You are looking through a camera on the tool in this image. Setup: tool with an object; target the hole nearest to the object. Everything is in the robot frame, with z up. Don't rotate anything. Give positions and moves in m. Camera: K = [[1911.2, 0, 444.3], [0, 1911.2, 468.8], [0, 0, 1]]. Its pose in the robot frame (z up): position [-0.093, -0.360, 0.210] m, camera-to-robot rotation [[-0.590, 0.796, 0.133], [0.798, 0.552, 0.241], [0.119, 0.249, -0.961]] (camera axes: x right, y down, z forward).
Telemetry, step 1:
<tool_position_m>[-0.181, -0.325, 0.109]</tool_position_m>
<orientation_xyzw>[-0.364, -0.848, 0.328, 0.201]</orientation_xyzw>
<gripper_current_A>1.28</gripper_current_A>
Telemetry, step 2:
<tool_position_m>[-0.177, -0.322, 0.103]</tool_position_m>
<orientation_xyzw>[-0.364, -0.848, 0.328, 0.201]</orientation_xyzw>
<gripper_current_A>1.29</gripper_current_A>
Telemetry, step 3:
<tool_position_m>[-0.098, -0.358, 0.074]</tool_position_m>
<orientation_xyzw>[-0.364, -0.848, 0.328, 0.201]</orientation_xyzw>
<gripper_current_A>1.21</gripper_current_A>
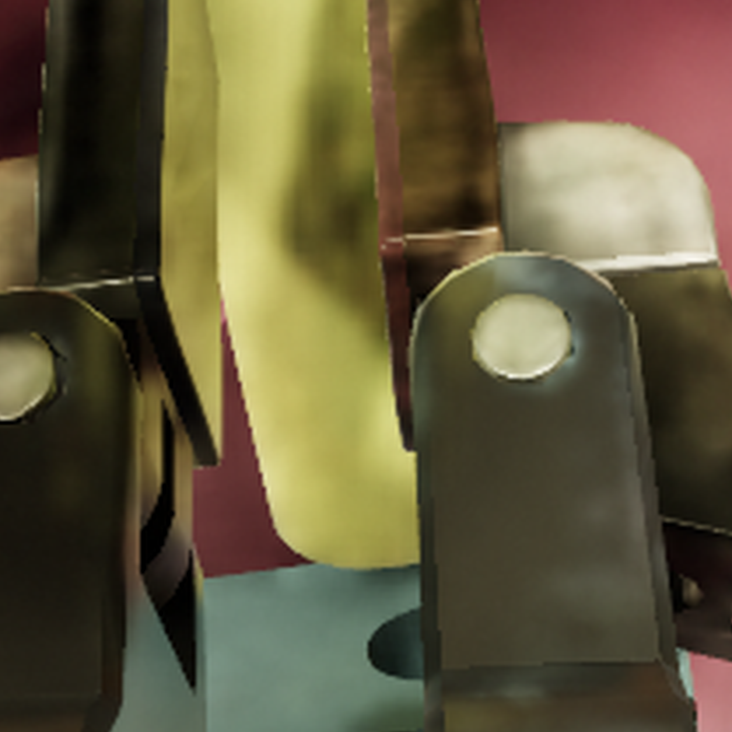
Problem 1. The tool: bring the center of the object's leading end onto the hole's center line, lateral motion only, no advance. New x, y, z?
[-0.099, -0.350, 0.083]
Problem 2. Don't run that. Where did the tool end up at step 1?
[-0.181, -0.325, 0.109]
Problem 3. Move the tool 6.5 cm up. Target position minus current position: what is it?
[0.000, 0.000, 0.065]
